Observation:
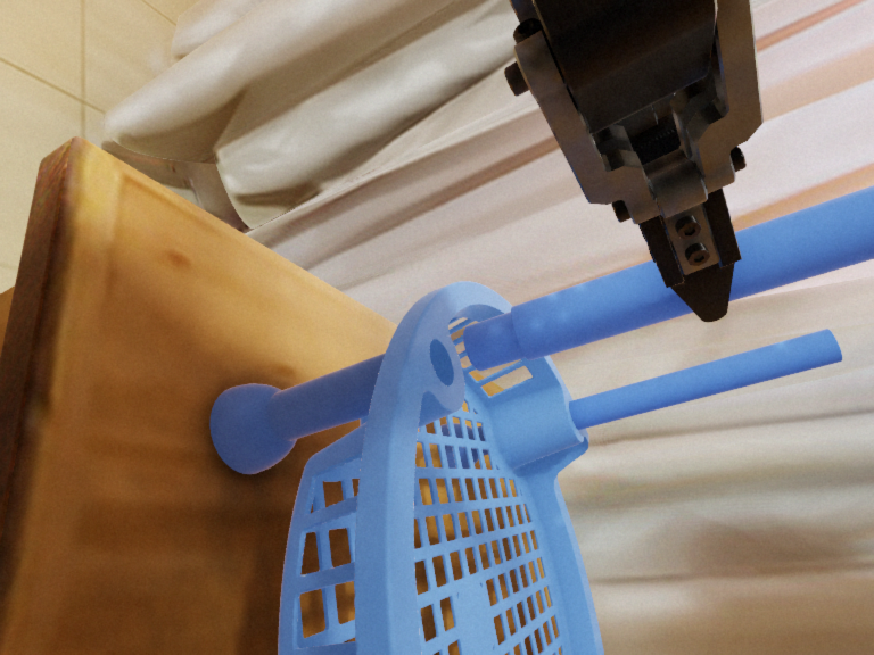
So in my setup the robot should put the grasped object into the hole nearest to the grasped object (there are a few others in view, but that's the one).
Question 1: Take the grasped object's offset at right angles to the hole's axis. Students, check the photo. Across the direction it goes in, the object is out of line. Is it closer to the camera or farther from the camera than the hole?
Farther

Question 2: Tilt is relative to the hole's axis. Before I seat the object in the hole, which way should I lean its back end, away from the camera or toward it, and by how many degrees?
Toward the camera, by 2.8 degrees.

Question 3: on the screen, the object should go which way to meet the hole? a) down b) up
a

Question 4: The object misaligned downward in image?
No

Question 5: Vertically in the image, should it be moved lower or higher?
Lower
